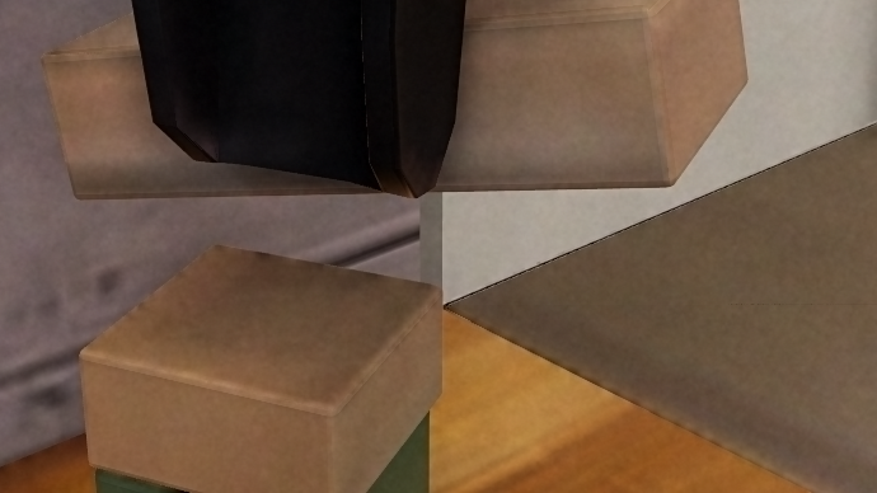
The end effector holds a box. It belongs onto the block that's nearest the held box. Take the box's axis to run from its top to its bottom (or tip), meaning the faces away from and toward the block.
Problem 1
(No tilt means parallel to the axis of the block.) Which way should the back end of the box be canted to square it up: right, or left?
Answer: It should be canted right.
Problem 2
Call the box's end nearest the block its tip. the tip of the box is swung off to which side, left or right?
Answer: right
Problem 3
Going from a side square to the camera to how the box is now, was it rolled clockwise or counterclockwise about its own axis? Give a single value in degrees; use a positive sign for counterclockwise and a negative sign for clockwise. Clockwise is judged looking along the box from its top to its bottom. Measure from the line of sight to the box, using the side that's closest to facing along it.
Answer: -27
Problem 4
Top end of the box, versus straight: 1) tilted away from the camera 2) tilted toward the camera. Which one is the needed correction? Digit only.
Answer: 2
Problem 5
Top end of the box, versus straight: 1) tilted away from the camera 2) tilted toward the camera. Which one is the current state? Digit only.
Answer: 1
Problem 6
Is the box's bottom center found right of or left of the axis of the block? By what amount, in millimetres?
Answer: right, 15 mm
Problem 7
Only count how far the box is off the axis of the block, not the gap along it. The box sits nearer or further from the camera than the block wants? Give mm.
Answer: Nearer, 11 mm.
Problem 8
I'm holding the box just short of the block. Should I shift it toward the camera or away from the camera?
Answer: I should shift it away from the camera.
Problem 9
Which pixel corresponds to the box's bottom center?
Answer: (407, 144)
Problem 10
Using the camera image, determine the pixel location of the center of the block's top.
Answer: (267, 316)
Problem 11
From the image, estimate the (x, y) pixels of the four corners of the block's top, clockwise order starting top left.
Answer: (71, 351), (214, 239), (448, 283), (334, 412)
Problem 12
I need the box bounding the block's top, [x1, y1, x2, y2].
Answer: [71, 239, 448, 412]
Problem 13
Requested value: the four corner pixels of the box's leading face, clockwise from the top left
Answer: (71, 203), (219, 111), (751, 83), (675, 190)
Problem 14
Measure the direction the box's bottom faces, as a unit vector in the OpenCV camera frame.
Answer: [0.18, 0.95, 0.26]
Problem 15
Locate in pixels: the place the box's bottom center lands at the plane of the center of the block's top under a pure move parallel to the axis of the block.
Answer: (408, 361)
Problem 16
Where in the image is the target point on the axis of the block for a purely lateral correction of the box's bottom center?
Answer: (259, 109)
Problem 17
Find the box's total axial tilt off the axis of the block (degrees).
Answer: 11°
